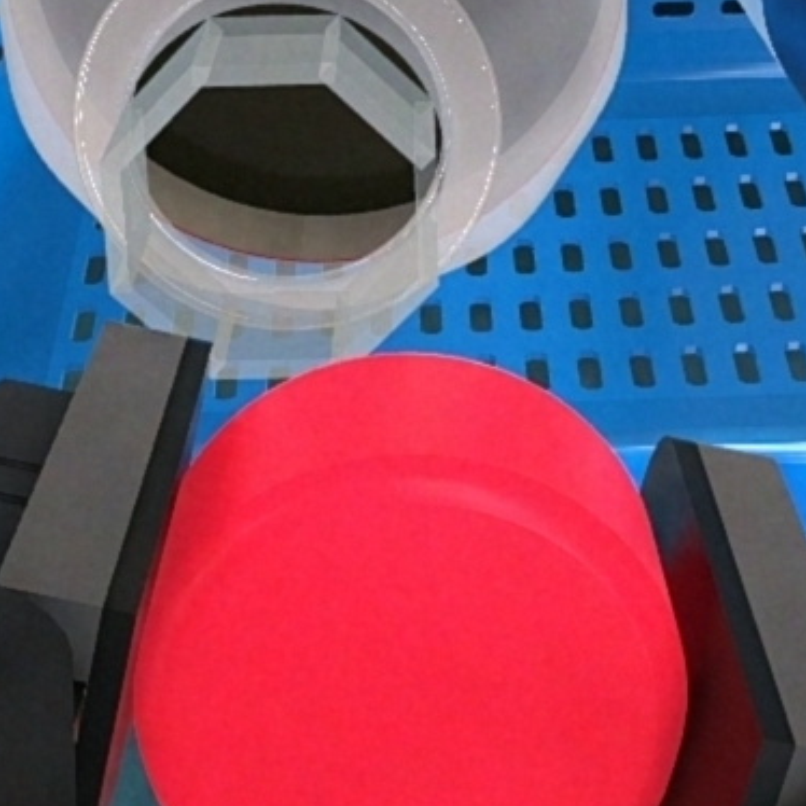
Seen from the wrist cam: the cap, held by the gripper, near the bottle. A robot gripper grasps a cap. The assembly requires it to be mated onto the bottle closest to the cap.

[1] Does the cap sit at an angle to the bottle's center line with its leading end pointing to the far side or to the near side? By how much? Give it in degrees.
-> 1 degree to the far side

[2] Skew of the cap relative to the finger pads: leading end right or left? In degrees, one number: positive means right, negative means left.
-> -1

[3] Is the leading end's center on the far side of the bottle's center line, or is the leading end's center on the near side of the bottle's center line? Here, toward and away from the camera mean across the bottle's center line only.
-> Far side

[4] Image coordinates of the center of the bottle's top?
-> [271, 225]

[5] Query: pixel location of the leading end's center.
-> [405, 570]

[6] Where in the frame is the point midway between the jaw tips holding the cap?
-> [404, 571]

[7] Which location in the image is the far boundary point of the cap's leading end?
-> [387, 779]

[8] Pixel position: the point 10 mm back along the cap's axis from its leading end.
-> [408, 658]

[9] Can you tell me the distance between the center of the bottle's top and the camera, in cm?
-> 14.2 cm

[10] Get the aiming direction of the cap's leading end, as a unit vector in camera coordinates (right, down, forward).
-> [0.00, -0.35, 0.94]

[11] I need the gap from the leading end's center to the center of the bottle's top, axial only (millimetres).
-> 22.3

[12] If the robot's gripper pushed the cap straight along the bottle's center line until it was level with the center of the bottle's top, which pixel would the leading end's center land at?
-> [405, 412]

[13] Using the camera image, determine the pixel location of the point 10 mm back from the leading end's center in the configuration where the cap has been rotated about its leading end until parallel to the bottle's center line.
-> [406, 659]
